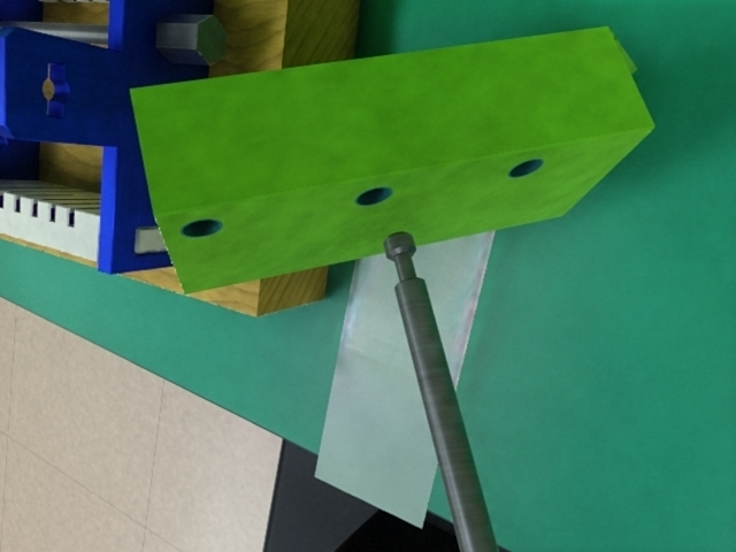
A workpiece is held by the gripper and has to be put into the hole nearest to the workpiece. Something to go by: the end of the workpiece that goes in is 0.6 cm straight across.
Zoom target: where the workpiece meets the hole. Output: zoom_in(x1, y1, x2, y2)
zoom_in(300, 120, 580, 400)
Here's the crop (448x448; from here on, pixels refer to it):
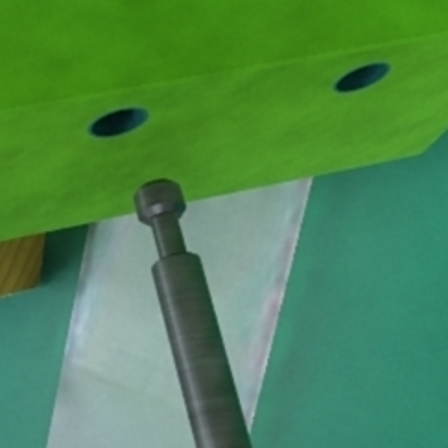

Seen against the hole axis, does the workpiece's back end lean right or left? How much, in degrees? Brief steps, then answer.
Leading end at [155, 187]
20 mm back along its center line: [196, 342]
If it were straight, that would be at [204, 343]
The difference has a component of 7.4 px left
At about 8.77 px/mm, that's 7.4 / 8.77 = 0.8 mm
Its back end leans asin(0.8 / 20) = 2° that way, so its leading end points right
Final answer: Left, 2 deg

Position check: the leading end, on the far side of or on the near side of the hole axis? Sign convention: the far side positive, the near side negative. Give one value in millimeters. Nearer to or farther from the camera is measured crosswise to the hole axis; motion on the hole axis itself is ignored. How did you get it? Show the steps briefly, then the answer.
Leading end at [155, 187], hole at [118, 123]
Gap along the axis ≈ 7.1 mm
Pushed straight in, it lands at [139, 135]
Its miss has a component of 17.8 px to the far side
Scale that way ≈ 3.25 px/mm
Offset = 17.8 / 3.25 = 5.5 mm
Final answer: +5.5

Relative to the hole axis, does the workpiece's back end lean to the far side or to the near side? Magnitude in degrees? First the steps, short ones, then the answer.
If it were straight, the workpiece would be seen about 71° from end-on
It's seen about 66° from end-on
Its back end leans 71 - 66 = 5° to the near side, so its leading end points to the far side
Final answer: Near side, 5 deg
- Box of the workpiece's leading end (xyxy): [131, 175, 179, 198]
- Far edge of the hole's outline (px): [121, 133]
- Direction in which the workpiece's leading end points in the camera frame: [-0.21, -0.91, 0.37]
